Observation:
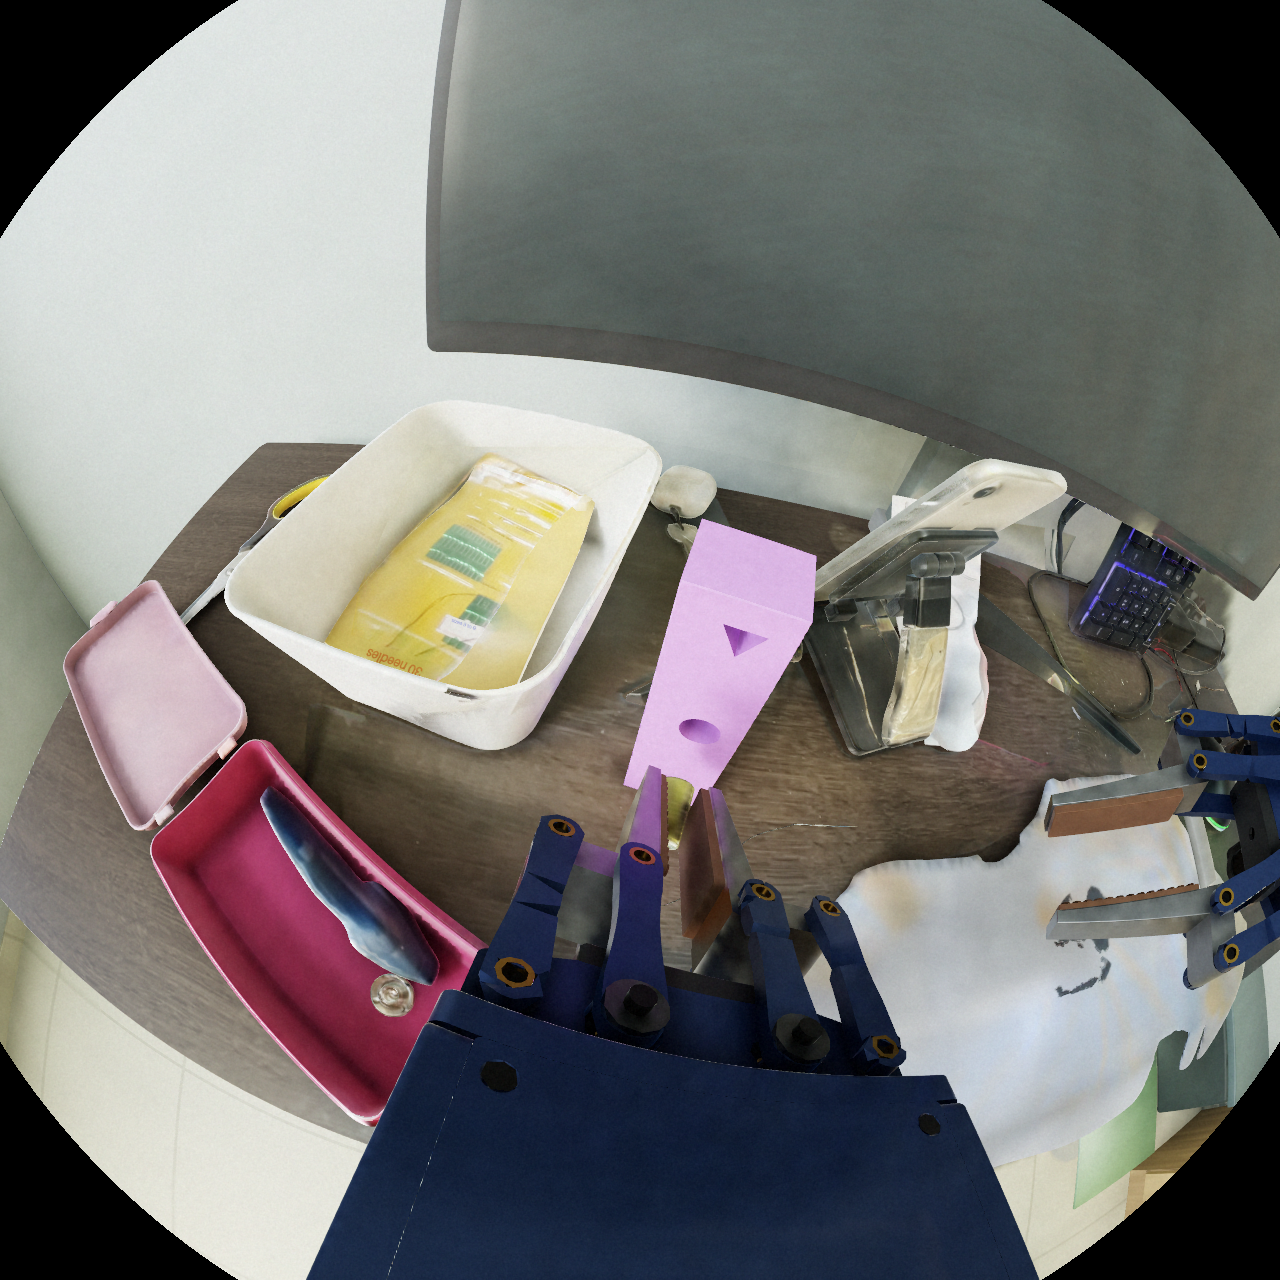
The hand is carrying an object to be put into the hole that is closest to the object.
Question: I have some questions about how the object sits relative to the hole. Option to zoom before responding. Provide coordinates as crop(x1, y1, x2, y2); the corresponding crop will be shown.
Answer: crop(630, 680, 800, 850)
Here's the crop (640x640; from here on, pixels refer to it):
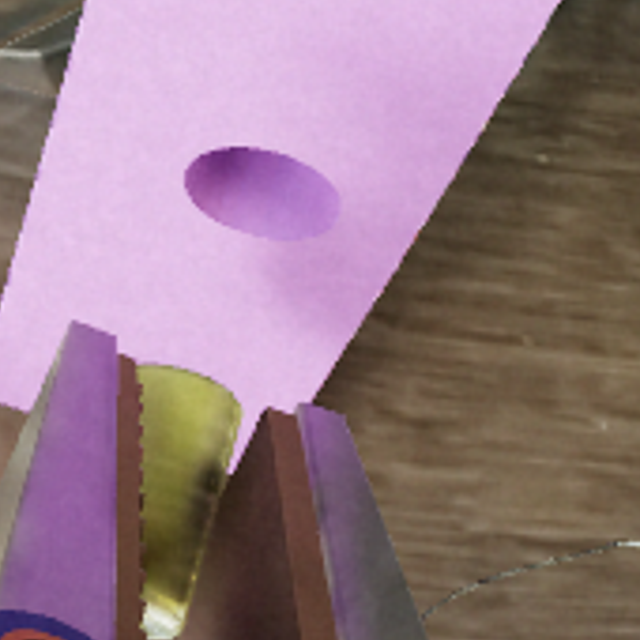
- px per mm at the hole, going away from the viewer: 5.4
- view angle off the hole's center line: 57.9 degrees
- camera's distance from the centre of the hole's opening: 19.5 cm
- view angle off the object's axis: 70.5 degrees
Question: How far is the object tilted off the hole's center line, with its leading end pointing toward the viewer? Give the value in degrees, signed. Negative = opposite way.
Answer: 6.5
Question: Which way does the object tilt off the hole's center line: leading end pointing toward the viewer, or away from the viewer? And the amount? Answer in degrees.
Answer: 6.5 degrees toward
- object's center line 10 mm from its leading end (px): (151, 487)
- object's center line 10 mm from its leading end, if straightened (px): (152, 483)
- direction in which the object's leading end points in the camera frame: [0.28, -0.79, 0.55]
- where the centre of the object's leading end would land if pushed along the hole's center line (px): (235, 186)
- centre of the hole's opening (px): (262, 195)
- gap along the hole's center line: 23.0 mm
